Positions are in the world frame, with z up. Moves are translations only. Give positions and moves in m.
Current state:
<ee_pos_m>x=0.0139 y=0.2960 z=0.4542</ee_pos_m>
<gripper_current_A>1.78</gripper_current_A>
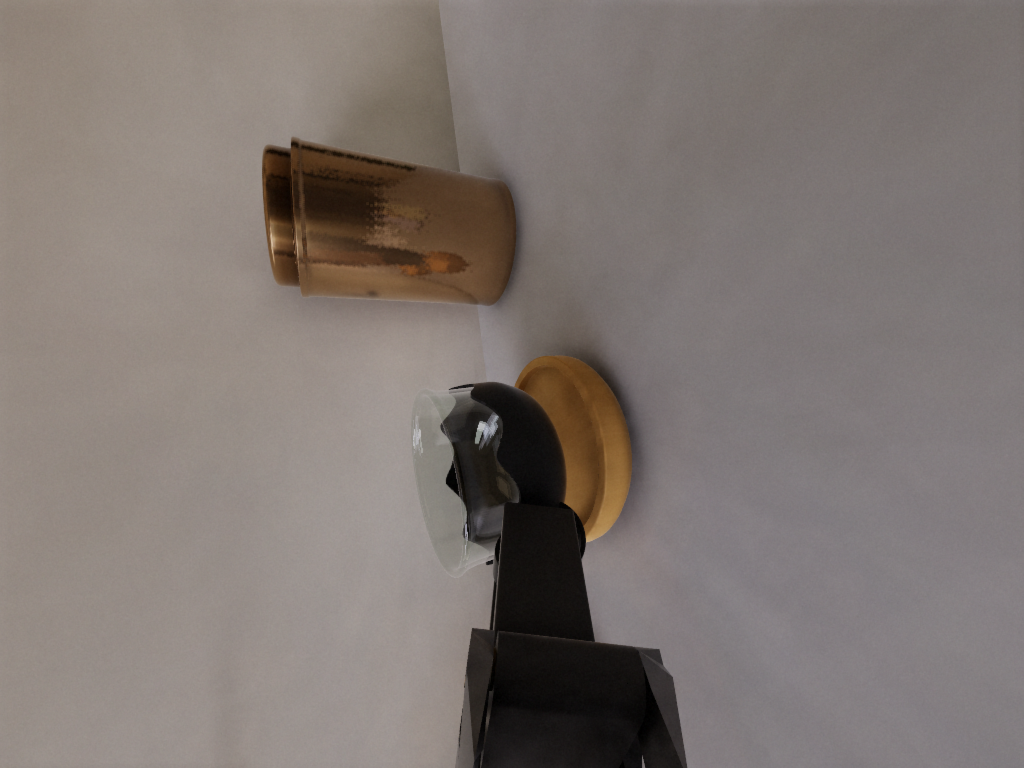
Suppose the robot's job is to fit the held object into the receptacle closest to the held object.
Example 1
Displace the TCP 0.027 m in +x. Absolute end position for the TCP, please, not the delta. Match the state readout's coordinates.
x=0.0409 y=0.2960 z=0.4542
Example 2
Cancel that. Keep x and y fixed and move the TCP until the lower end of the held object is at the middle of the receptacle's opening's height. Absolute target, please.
x=0.0139 y=0.2960 z=0.4420
